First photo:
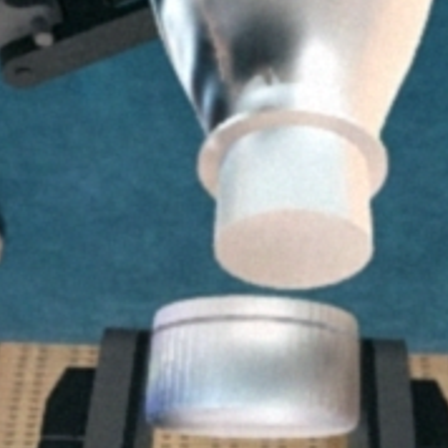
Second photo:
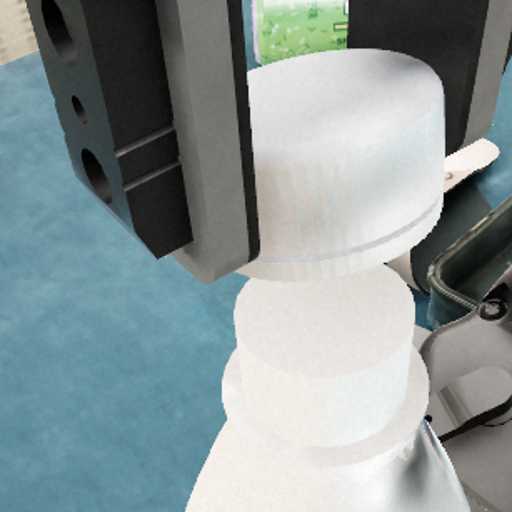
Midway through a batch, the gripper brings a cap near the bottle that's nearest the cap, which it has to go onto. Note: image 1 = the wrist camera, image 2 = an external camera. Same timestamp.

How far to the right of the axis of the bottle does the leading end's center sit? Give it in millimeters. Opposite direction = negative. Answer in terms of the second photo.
-0.2

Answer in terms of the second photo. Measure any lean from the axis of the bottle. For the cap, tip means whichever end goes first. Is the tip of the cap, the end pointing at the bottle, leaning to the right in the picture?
Yes

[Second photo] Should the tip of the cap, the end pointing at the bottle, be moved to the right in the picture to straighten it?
No

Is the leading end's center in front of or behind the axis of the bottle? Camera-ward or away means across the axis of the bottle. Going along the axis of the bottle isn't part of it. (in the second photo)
Behind

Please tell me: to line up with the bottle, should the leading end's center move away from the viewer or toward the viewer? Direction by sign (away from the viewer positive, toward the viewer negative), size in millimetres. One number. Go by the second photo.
-8.9

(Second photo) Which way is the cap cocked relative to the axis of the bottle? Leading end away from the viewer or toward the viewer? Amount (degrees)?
Toward, 11°
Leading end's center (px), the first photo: (257, 320)
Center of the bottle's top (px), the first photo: (293, 253)
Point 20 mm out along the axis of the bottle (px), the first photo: (294, 370)
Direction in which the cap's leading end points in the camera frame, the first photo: [0.01, -0.95, 0.32]
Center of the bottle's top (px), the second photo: (323, 308)
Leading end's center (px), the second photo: (321, 218)
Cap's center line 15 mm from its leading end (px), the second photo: (306, 111)
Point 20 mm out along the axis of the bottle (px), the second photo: (323, 189)
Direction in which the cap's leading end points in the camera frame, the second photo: [0.21, 0.74, 0.64]
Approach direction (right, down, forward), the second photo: [0.11, 0.61, 0.79]
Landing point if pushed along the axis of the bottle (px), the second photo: (321, 265)
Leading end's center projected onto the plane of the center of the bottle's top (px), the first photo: (258, 273)

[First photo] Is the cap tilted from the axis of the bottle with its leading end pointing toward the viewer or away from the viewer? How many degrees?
Toward, 13°
